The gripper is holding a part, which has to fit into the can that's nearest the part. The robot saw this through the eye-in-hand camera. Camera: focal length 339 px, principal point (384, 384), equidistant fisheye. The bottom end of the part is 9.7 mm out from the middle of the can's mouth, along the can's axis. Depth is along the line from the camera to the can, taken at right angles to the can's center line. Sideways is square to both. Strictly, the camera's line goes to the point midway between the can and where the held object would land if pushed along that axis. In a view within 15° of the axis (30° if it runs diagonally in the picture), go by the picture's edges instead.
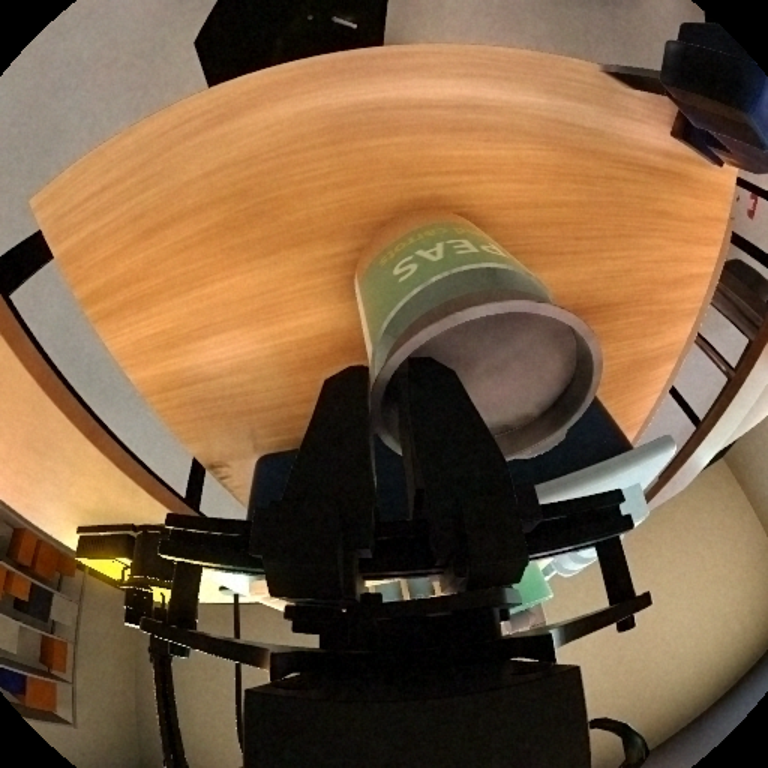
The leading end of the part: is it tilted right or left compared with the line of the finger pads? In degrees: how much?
0°
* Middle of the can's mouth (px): (472, 357)
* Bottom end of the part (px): (484, 378)
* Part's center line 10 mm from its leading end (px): (492, 404)
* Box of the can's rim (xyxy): [374, 267, 556, 422]
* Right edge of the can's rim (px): (555, 310)
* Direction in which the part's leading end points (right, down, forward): [-0.04, -0.72, 0.69]
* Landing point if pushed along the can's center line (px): (472, 357)
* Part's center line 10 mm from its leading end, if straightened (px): (497, 403)
